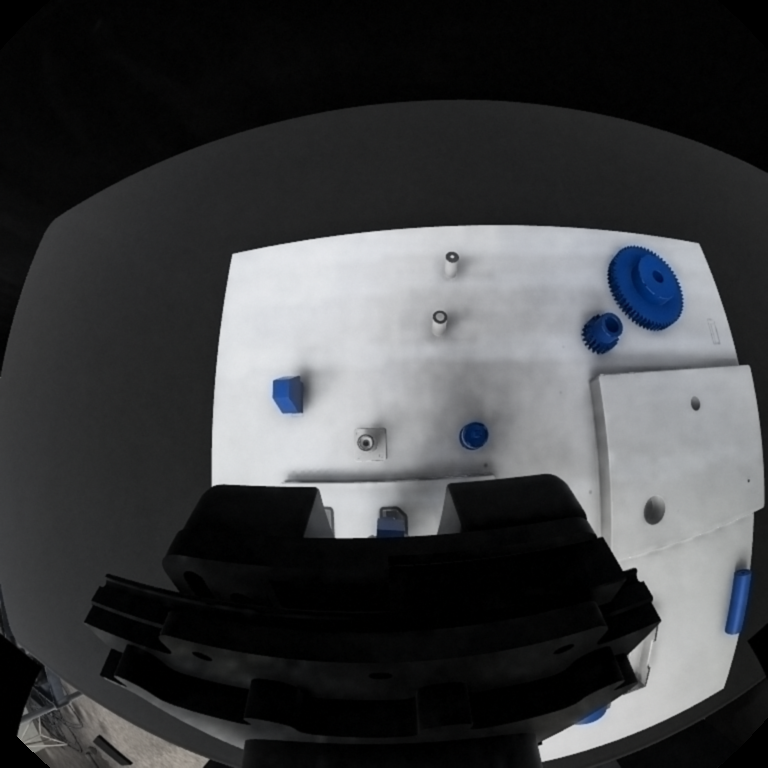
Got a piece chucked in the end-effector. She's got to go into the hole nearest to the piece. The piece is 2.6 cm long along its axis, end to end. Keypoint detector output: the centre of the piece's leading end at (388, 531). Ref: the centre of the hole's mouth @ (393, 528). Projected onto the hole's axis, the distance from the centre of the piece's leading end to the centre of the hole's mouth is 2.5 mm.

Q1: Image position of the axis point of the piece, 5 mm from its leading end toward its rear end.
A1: (388, 535)
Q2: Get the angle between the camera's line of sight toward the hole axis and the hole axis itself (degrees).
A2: 11.1
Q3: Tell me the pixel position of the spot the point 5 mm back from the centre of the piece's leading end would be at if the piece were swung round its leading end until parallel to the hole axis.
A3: (387, 533)
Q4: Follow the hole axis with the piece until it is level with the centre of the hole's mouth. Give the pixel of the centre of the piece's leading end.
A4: (389, 531)
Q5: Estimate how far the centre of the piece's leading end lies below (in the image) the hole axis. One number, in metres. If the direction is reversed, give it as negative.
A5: 0.0015
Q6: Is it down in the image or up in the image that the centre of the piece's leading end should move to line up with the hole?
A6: up
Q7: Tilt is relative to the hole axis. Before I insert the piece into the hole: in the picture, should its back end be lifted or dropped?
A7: Lifted
